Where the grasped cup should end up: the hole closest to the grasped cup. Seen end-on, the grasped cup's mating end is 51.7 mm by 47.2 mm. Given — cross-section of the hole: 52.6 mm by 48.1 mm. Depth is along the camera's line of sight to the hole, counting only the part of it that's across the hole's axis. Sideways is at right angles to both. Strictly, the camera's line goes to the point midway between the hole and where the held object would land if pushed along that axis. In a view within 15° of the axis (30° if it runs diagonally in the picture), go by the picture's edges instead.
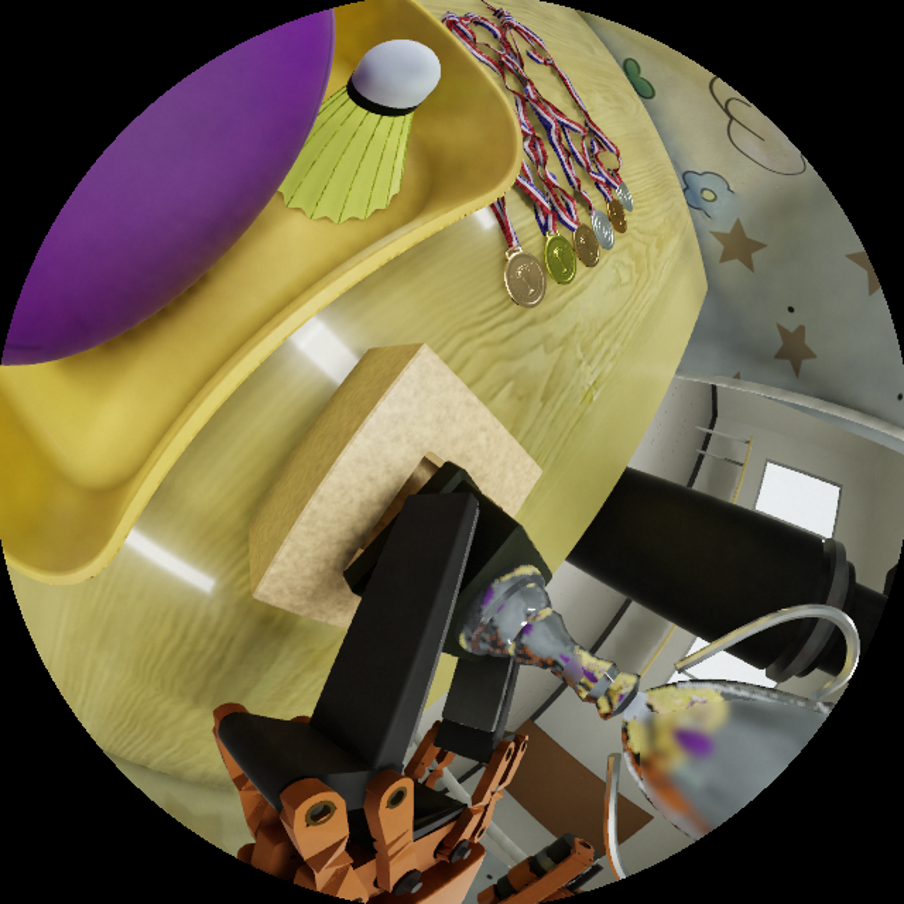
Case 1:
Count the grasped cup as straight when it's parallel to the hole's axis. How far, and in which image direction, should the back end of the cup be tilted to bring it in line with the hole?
1.6° to the left

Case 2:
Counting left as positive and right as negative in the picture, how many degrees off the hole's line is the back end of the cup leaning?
-1.6°

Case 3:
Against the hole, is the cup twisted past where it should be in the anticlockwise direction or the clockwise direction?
clockwise

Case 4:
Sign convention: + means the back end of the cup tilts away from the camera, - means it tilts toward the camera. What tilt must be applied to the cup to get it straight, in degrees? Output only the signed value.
-5.2

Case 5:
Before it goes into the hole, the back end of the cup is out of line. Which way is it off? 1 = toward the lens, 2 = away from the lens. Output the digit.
2

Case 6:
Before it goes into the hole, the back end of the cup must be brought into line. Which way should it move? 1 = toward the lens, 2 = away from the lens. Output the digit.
1

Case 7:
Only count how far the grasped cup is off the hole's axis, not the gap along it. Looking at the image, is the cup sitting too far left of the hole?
Yes
